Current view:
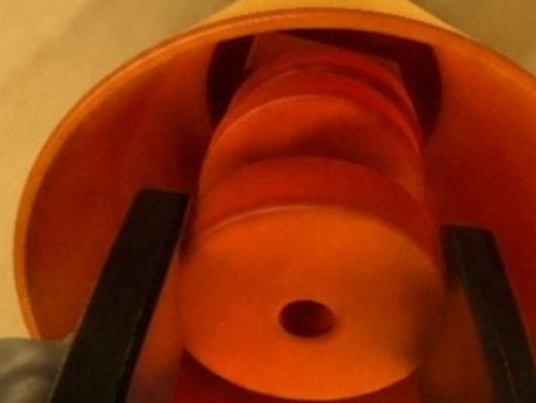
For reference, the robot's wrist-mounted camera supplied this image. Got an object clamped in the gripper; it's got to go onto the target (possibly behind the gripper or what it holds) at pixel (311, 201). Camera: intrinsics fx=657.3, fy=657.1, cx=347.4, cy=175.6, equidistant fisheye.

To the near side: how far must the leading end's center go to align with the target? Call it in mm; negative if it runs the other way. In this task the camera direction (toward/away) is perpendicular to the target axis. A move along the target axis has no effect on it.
-0.1

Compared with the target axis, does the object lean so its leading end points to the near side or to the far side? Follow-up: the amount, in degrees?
8 deg to the near side

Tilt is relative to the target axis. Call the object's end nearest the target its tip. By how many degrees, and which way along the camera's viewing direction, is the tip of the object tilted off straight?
8° toward the camera

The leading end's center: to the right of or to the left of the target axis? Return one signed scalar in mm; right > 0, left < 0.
0.0

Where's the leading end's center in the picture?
(309, 265)

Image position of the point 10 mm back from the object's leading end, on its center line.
(306, 319)

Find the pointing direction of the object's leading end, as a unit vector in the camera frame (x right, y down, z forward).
[0.00, -0.59, 0.81]

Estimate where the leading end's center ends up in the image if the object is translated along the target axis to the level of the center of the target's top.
(311, 201)
